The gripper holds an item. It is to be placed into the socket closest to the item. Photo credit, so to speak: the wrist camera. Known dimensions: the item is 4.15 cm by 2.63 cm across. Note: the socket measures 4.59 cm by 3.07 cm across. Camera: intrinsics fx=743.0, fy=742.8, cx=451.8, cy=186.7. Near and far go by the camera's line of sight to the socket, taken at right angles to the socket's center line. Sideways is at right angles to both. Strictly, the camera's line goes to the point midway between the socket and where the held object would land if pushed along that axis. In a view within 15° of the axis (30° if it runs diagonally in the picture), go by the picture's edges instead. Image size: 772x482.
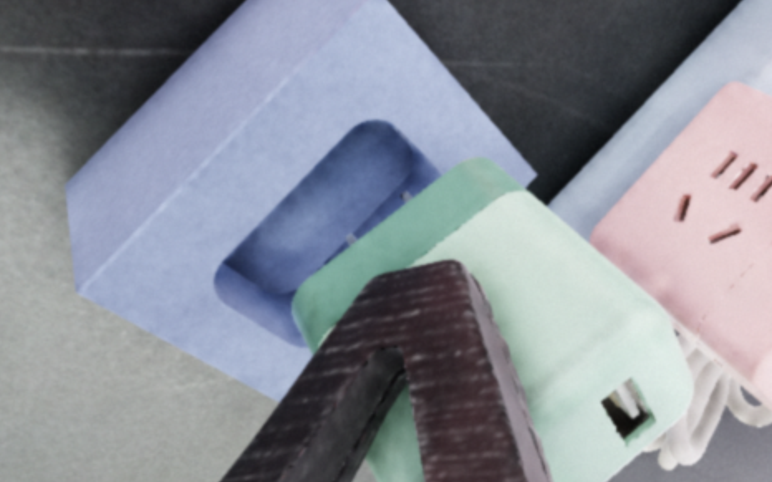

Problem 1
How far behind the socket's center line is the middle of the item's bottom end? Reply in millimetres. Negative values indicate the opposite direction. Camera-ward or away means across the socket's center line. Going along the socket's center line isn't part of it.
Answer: -2.5
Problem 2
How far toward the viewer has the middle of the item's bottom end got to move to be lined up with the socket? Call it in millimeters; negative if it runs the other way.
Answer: -2.5
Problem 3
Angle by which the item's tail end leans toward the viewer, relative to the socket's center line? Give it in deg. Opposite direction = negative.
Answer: -4
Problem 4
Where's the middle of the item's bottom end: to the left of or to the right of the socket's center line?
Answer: Right
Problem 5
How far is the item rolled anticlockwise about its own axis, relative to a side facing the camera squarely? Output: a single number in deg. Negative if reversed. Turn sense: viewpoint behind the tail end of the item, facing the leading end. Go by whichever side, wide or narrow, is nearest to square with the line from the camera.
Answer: -1
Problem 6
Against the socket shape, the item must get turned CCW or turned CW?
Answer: CCW
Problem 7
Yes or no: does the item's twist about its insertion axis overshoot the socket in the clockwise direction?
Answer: Yes
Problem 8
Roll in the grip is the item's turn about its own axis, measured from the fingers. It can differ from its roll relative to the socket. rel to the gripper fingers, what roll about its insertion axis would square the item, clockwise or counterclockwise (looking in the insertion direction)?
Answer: counterclockwise
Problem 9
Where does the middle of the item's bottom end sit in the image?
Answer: [379, 219]
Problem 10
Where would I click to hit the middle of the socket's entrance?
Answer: [341, 239]
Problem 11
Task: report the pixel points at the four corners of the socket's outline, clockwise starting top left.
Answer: [374, 105], [466, 197], [312, 357], [197, 287]
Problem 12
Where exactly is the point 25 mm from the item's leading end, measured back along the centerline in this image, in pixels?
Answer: [440, 296]
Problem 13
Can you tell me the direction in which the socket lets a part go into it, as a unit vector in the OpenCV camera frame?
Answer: [-0.45, -0.41, 0.79]
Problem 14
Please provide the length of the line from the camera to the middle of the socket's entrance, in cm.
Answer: 14.6 cm
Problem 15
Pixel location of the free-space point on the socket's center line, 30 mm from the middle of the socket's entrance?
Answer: [403, 326]
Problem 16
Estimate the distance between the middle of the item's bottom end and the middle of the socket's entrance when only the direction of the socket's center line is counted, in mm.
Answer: 6.0
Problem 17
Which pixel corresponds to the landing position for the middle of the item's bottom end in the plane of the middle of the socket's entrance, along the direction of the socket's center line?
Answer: [368, 205]
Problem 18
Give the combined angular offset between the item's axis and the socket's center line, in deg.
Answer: 4
